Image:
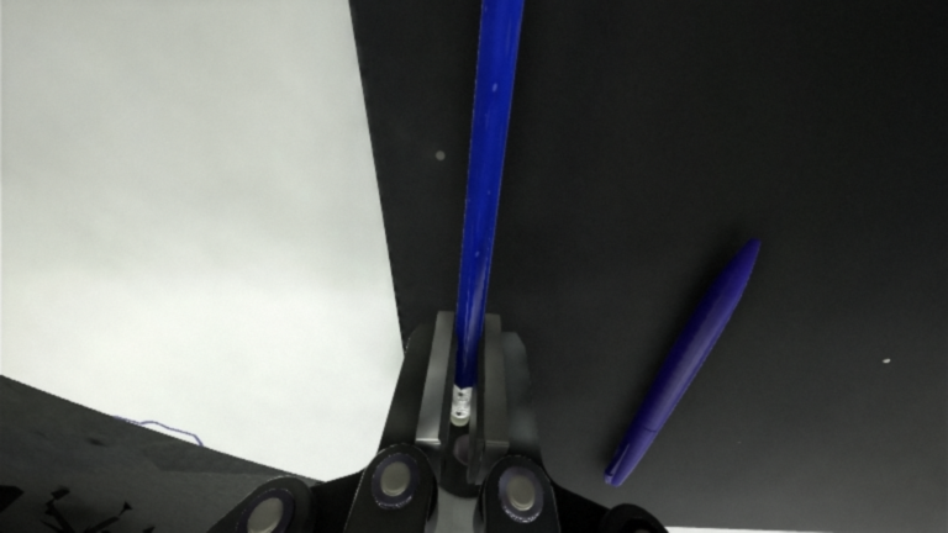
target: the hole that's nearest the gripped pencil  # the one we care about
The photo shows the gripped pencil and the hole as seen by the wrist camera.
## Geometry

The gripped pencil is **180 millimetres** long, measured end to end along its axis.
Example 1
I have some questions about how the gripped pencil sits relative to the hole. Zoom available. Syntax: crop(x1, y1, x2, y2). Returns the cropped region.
crop(370, 350, 540, 520)
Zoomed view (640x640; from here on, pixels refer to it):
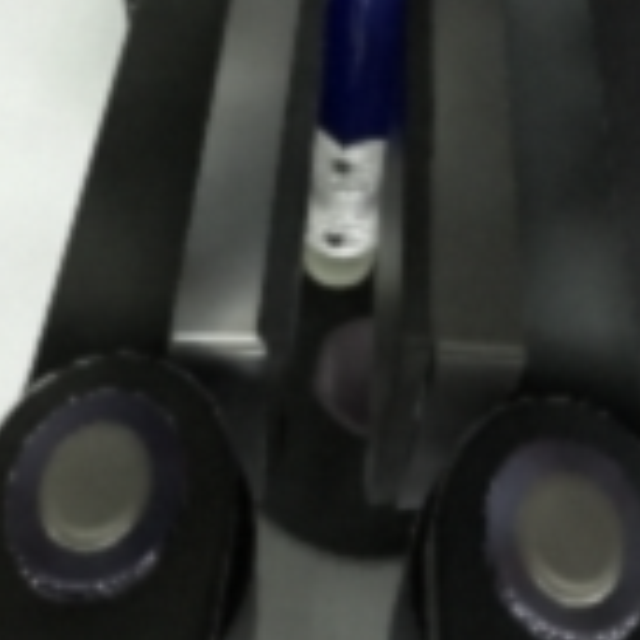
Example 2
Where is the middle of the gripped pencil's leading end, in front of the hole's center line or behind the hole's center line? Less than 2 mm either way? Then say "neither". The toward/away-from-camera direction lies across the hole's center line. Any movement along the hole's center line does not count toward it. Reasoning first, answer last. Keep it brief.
Leading end at (336, 268), hole at (371, 373)
Gap along the axis ≈ 8.9 mm
Pushed straight in, it lands at (332, 330)
Its miss has a component of 39.8 px away from the viewer
Scale that way ≈ 11.91 px/mm
Offset = 39.8 / 11.91 = 3.3 mm
Answer: behind
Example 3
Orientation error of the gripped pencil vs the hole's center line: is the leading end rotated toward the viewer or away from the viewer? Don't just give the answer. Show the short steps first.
If it were straight, the gripped pencil would be seen about 33° from end-on
It's seen about 38° from end-on
Its back end leans 38 - 33 = 5° away from the viewer, so its leading end points toward the viewer
Answer: toward
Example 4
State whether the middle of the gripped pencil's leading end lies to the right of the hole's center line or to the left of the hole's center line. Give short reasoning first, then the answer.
Leading end at (336, 268), hole at (371, 373)
Gap along the axis ≈ 8.9 mm
Pushed straight in, it lands at (332, 330)
Its miss has a component of 42.6 px to the left
Scale that way ≈ 11.72 px/mm
Offset = 42.6 / 11.72 = 3.6 mm
Answer: left
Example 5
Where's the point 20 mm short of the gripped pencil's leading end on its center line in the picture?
(356, 83)
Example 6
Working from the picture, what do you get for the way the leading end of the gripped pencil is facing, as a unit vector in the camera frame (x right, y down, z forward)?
[-0.09, 0.91, 0.41]
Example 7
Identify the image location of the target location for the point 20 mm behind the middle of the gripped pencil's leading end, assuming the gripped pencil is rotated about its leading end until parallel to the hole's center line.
(347, 104)
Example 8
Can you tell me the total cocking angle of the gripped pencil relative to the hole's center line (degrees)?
6 degrees
